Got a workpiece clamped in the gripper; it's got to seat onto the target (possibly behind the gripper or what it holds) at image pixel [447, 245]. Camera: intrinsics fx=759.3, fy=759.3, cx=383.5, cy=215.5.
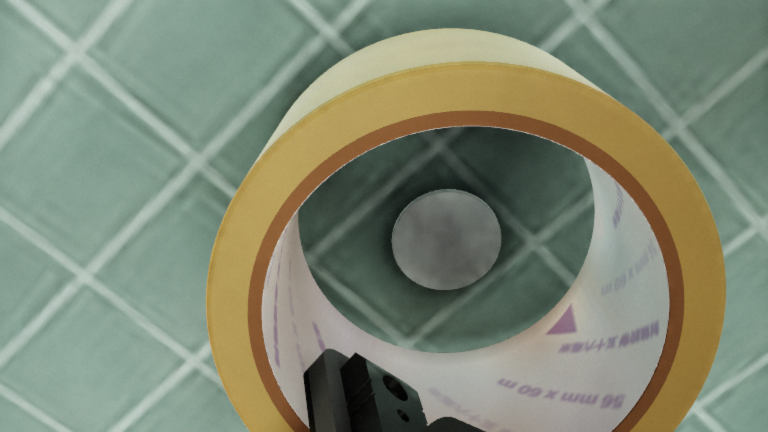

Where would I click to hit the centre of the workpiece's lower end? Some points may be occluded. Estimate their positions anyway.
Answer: [445, 222]
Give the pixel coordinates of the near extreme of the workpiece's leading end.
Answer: [401, 33]
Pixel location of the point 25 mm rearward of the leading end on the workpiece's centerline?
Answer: [452, 261]
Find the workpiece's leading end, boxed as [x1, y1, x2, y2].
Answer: [256, 27, 636, 386]
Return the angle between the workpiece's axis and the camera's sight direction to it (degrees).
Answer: 20
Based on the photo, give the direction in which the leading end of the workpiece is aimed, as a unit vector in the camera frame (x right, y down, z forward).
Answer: [0.01, -0.34, 0.94]
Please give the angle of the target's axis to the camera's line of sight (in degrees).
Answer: 27
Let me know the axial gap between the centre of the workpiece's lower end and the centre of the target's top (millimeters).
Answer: 5
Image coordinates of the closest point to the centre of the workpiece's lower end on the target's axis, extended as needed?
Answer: [449, 253]
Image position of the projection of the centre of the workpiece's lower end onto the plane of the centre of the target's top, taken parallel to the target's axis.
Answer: [443, 214]
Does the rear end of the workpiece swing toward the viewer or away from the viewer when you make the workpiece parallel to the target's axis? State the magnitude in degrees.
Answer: 5 degrees away
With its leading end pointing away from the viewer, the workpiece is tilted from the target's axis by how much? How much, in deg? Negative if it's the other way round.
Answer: 5
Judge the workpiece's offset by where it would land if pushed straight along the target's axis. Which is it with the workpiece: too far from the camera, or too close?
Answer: Too close to the camera, 9 mm.
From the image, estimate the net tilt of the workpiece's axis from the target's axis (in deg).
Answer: 5
